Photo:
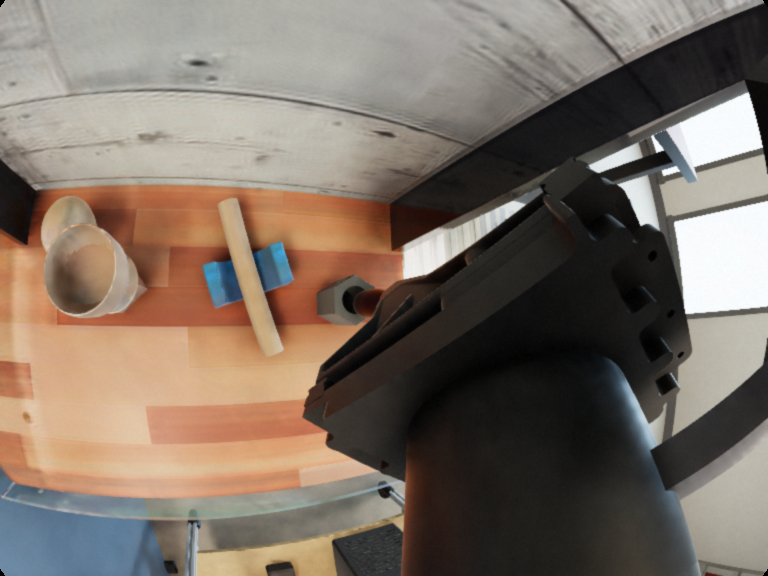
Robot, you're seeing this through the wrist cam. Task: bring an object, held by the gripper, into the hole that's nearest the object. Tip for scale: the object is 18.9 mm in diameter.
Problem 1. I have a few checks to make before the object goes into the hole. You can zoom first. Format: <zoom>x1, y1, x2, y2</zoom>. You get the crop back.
<zoom>310, 250, 410, 350</zoom>
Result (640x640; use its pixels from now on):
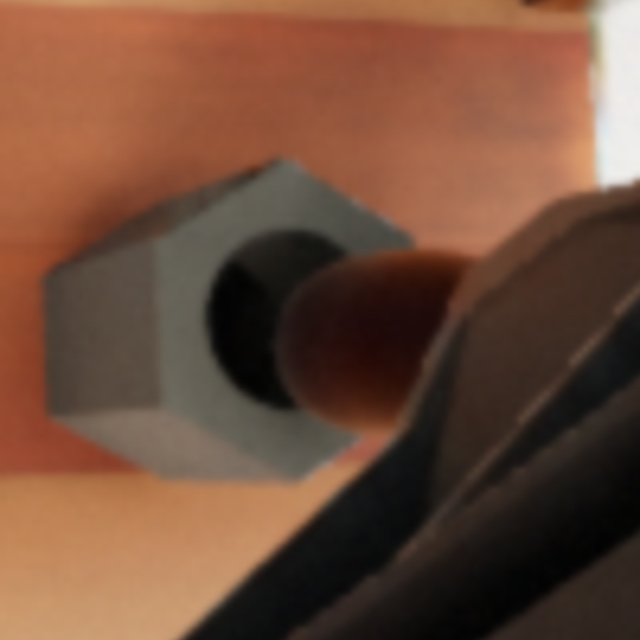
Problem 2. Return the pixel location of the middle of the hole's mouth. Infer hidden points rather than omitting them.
(292, 319)
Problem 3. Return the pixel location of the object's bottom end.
(346, 346)
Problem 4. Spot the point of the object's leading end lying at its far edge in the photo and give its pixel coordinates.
(418, 334)
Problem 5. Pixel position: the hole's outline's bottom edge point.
(306, 409)
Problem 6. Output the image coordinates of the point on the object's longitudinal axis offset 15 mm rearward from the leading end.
(401, 343)
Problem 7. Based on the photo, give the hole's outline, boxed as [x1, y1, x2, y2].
[206, 228, 375, 410]
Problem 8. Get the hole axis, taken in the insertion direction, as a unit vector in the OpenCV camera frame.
[-0.45, 0.10, 0.88]
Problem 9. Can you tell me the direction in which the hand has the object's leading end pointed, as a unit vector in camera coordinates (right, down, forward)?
[-0.43, 0.06, 0.90]
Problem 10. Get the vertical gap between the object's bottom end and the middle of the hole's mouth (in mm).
3.4 mm
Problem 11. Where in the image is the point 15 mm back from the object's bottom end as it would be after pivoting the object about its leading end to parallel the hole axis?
(405, 338)
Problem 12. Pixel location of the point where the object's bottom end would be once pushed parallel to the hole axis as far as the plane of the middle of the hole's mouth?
(333, 347)
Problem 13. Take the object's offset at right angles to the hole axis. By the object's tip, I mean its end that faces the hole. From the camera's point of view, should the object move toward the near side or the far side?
Toward the near side.
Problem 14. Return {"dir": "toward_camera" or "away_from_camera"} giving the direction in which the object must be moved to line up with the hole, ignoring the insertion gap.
{"dir": "toward_camera"}
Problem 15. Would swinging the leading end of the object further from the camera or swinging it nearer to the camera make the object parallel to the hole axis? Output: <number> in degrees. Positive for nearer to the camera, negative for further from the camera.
2
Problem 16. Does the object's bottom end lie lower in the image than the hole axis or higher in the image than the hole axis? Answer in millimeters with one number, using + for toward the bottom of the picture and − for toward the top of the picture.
3.7
